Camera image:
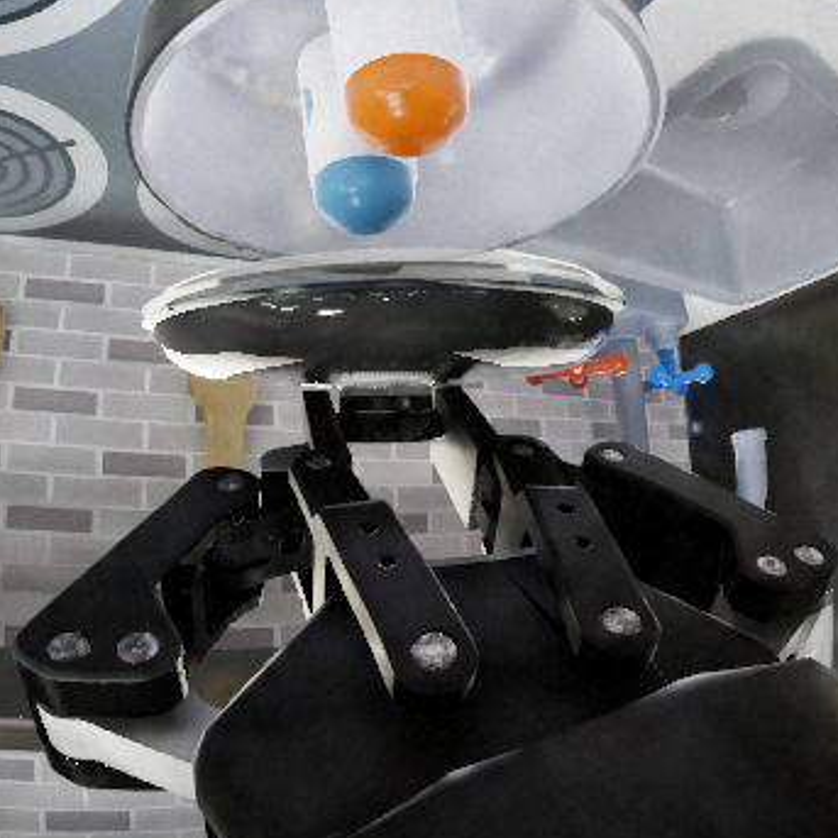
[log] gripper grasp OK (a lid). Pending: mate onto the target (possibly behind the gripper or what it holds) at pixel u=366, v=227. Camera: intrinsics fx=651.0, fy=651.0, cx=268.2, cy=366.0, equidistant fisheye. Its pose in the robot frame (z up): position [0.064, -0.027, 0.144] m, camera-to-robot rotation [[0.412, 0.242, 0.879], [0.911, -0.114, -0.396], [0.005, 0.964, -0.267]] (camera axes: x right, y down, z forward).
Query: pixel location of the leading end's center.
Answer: [383, 303]
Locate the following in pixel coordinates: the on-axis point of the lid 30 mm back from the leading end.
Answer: [386, 421]
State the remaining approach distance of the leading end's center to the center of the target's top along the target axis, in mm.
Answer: 21 mm
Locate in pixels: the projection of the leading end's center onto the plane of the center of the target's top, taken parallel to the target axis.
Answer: [377, 229]
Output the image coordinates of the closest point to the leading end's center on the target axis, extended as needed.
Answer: [371, 301]
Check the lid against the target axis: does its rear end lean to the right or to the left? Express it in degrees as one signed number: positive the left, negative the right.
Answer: 1
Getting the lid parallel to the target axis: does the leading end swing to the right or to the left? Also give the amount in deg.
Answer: Left, 1°
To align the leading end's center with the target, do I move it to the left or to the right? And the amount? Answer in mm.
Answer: Left, 3 mm
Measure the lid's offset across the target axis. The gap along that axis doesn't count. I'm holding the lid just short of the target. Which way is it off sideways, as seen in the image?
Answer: Right.
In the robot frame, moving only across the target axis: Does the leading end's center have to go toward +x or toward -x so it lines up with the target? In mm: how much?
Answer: -x, 2 mm
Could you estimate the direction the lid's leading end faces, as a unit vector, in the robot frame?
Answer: [-0.18, 0.07, -0.98]
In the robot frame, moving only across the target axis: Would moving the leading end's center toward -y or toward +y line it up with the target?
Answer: -y
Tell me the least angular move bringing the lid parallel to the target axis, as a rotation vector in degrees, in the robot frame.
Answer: [-4, -10, 0]
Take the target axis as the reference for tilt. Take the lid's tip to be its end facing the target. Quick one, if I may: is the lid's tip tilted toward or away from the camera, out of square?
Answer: Toward
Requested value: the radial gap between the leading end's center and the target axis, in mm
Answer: 3 mm
